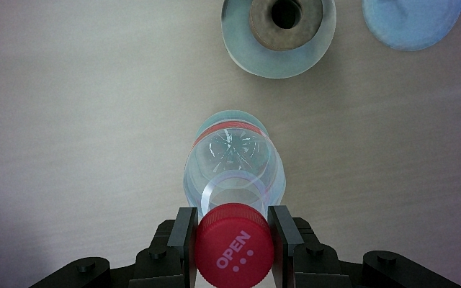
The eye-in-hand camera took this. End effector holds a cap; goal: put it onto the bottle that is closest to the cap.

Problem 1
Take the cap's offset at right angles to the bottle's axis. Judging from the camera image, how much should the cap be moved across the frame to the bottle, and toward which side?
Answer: 1.5 mm toward the right
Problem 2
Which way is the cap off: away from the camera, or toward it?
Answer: away
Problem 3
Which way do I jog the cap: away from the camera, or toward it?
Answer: toward
